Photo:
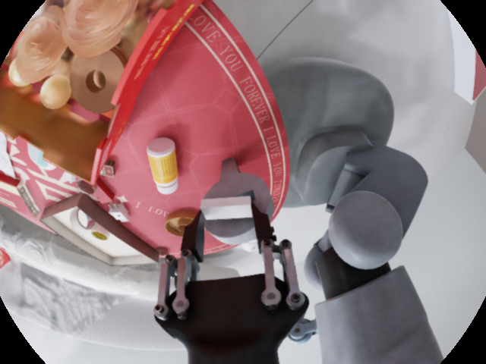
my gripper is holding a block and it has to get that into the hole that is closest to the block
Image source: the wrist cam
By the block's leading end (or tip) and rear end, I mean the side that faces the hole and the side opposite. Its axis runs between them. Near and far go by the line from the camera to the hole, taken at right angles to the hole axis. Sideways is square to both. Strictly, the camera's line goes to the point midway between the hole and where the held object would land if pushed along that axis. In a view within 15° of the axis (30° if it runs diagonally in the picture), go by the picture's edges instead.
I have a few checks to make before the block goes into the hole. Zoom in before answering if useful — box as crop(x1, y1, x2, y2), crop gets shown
crop(170, 160, 270, 260)
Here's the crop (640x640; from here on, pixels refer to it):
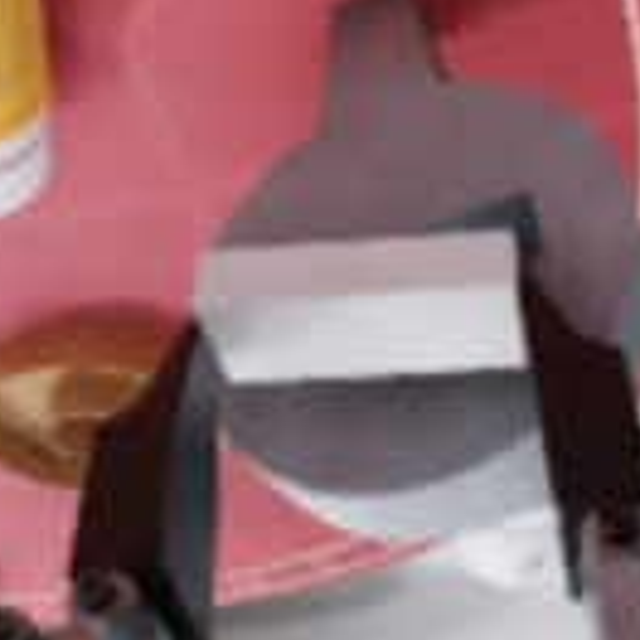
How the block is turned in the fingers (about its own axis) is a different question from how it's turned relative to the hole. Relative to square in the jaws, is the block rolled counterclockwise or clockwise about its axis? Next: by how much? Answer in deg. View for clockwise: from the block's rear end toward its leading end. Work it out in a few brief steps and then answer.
Across its leading end, its midline runs from (233, 356) to (527, 339)
Square in the fingers, that would run from (232, 371) to (525, 325)
So it's rolled about 7° clockwise
Answer: 7° clockwise
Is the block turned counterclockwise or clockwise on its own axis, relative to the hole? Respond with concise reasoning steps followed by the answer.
Across its leading end, its midline runs from (233, 356) to (527, 339)
Matched to the hole, that would run from (232, 371) to (525, 324)
So it's rolled about 7° clockwise
Answer: clockwise
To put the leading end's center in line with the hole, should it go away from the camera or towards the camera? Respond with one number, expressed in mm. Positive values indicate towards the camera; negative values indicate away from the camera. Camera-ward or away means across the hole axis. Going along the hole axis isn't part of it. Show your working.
Leading end at (377, 349), hole at (396, 268)
Gap along the axis ≈ 6.5 mm
Pushed straight in, it lands at (393, 367)
Its miss has a component of 74.2 px towards the camera
Scale that way ≈ 4.44 px/mm
Offset = 74.2 / 4.44 = 16.7 mm
Answer: -16.7
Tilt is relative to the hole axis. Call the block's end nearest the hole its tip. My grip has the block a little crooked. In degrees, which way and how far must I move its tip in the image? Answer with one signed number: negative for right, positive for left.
-14°
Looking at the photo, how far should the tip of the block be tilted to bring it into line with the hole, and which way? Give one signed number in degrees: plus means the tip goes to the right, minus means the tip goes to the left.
14°
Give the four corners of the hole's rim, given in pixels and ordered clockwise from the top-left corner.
(264, 279), (530, 188), (544, 254), (266, 345)
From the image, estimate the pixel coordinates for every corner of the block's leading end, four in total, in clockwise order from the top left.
(237, 330), (526, 312), (528, 367), (229, 383)
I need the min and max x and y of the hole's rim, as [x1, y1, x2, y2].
[264, 188, 544, 345]
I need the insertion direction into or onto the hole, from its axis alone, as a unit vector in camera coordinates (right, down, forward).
[0.35, 0.60, 0.72]
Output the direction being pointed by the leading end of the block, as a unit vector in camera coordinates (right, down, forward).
[0.12, 0.69, 0.71]
